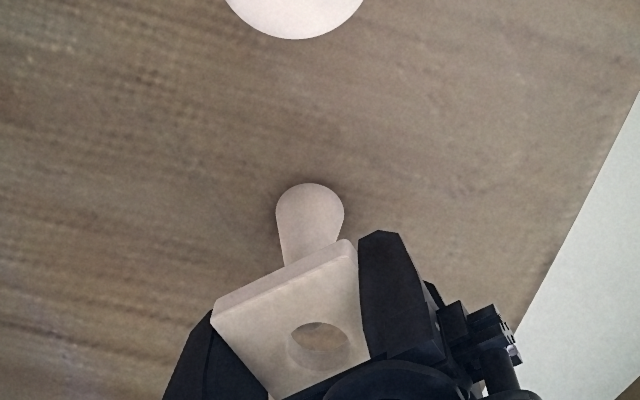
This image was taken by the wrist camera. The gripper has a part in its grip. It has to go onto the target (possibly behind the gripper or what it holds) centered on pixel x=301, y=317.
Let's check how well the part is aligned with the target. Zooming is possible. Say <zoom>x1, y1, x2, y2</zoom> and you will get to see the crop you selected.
<zoom>170, 80, 490, 400</zoom>
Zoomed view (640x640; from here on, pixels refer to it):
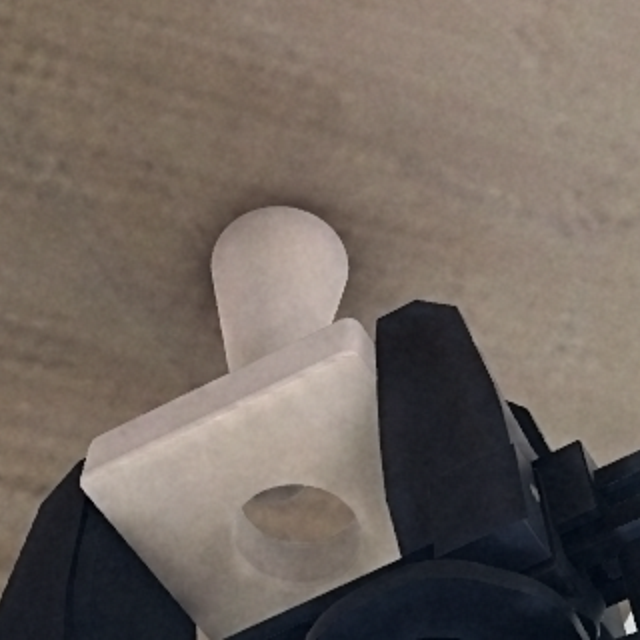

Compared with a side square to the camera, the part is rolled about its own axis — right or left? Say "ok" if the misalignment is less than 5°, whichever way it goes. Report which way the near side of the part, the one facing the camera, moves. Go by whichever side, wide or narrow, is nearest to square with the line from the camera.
Left

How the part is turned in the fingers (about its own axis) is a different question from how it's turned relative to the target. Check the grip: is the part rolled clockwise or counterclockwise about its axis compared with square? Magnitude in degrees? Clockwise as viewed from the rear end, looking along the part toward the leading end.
Clockwise, 1°

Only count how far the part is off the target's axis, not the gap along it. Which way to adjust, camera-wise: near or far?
Near.

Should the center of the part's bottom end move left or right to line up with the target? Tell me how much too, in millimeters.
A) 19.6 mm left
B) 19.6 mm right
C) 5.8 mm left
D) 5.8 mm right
C
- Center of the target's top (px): (263, 475)
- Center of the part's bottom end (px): (302, 490)
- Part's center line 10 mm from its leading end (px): (299, 536)
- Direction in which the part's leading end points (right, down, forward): [0.04, -0.47, 0.88]
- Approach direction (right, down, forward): [0.03, -0.47, 0.88]
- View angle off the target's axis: 38°

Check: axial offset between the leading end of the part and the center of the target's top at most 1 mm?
Yes
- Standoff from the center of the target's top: 0.9 mm
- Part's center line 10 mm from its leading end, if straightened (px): (300, 537)
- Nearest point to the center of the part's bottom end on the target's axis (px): (262, 479)
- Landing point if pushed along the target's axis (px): (302, 486)
